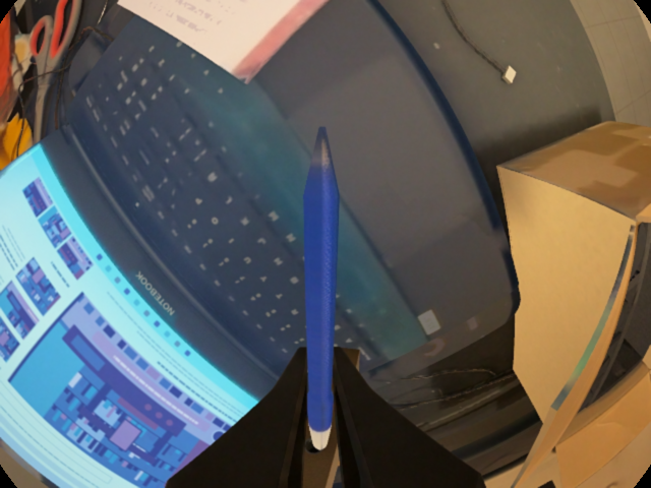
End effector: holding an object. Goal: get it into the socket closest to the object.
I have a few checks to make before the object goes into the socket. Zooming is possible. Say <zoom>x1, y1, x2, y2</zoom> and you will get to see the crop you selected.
<zoom>270, 378, 380, 488</zoom>
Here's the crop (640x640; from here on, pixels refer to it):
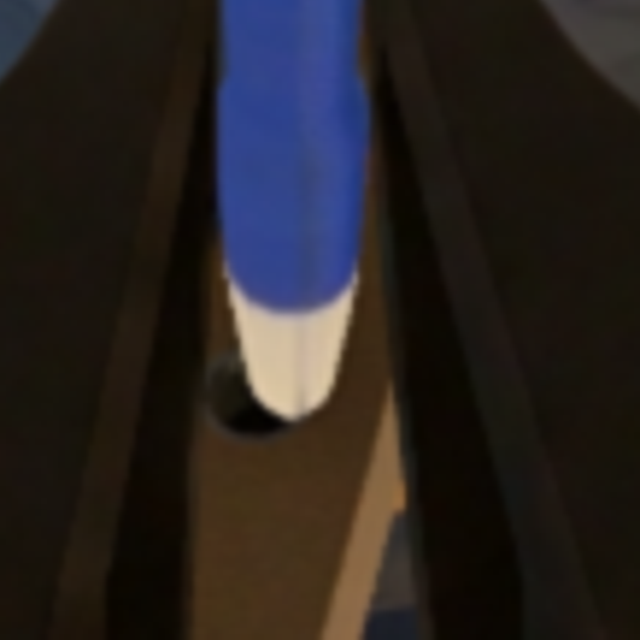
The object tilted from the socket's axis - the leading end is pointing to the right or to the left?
left
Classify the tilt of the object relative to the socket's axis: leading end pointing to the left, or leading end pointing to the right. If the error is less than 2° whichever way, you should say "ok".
left
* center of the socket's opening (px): (255, 393)
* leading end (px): (291, 407)
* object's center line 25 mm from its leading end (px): (291, 308)
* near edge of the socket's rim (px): (263, 435)
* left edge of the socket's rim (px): (205, 401)
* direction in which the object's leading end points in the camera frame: [-0.01, 0.92, 0.40]
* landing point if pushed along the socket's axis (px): (291, 408)
